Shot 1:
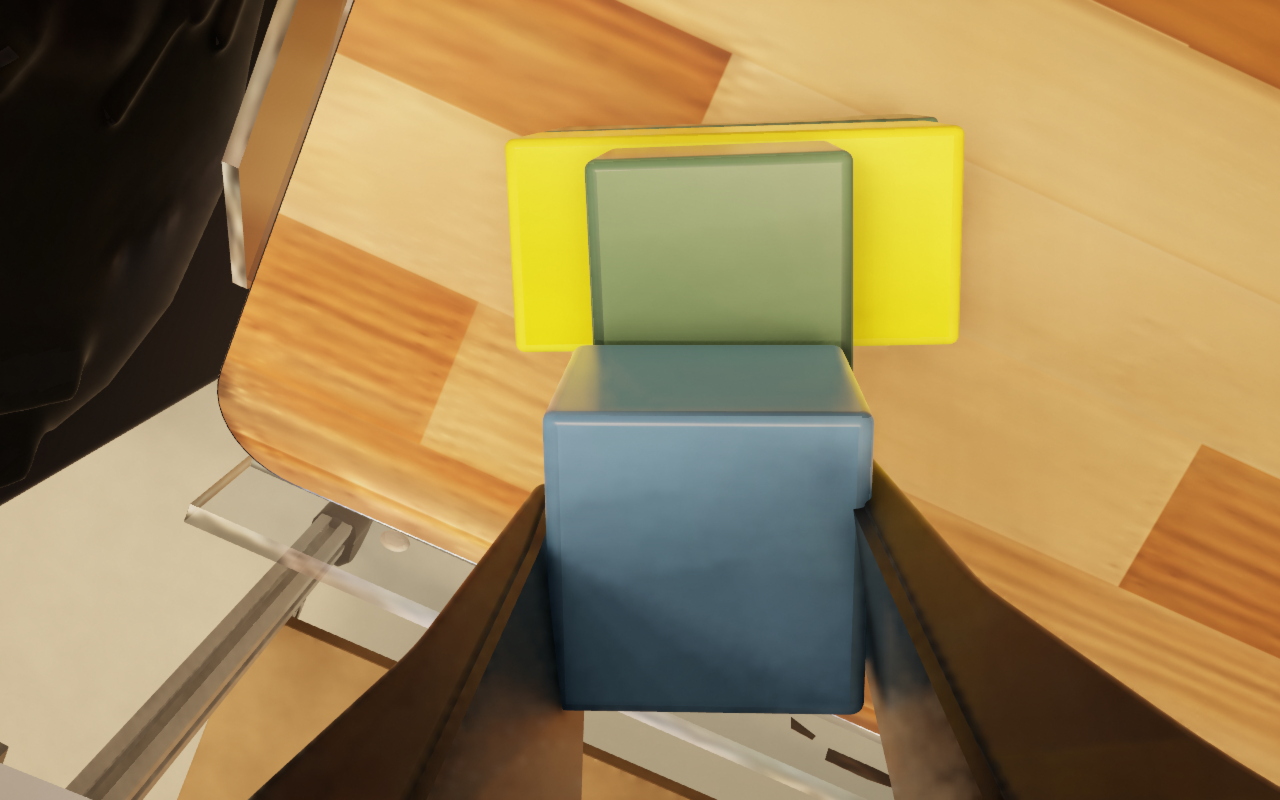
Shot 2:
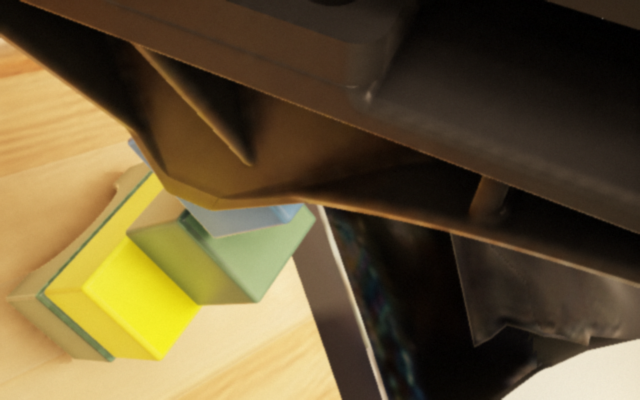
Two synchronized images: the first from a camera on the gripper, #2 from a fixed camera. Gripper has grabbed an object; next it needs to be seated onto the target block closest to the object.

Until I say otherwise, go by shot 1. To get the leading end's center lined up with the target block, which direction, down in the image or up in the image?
Up
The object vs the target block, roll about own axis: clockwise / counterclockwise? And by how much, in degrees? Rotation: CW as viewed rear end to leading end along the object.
Clockwise, 2°
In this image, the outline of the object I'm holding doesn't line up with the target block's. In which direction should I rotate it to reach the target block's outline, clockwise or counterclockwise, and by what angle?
Counterclockwise, 2°.
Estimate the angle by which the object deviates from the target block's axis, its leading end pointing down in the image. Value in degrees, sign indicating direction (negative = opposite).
-1
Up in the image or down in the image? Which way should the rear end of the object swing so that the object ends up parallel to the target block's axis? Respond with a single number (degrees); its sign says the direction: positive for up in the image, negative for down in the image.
1
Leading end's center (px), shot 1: (707, 470)
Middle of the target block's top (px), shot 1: (720, 289)
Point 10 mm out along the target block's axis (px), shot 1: (720, 304)
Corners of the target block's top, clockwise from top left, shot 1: (582, 159), (855, 149), (854, 414), (594, 420)
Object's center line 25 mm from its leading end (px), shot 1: (707, 554)
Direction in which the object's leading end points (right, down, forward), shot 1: [0.05, -0.26, 0.96]
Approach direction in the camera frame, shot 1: [0.06, -0.24, 0.97]
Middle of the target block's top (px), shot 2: (254, 219)
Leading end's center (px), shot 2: (209, 150)
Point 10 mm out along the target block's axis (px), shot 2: (278, 214)
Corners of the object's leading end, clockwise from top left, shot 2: (123, 143), (206, 63), (283, 157), (213, 240)
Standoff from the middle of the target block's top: 3 mm
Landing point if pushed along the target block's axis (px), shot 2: (203, 153)
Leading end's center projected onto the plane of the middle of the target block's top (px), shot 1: (707, 463)
